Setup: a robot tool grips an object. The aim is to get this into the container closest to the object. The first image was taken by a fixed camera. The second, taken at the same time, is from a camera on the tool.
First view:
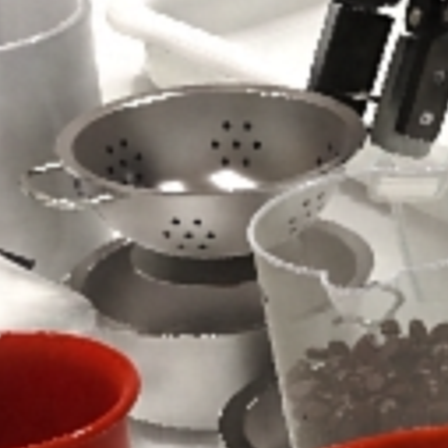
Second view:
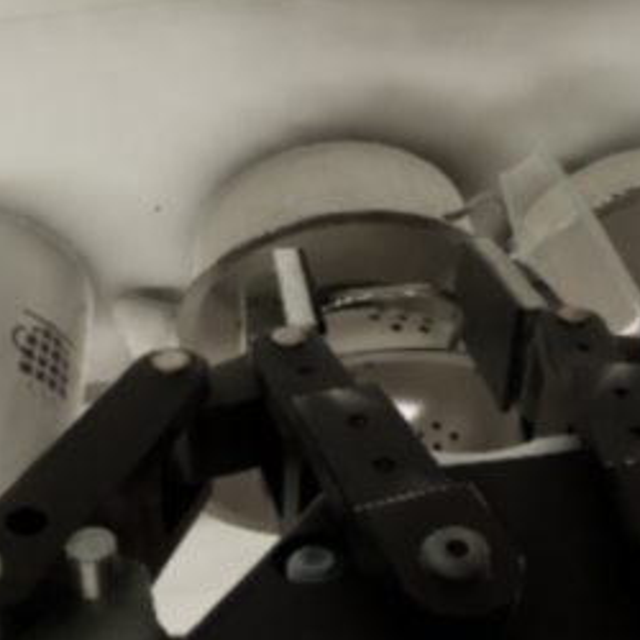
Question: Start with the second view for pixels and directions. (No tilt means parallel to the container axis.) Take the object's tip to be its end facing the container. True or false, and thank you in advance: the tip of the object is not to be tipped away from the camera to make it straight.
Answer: True
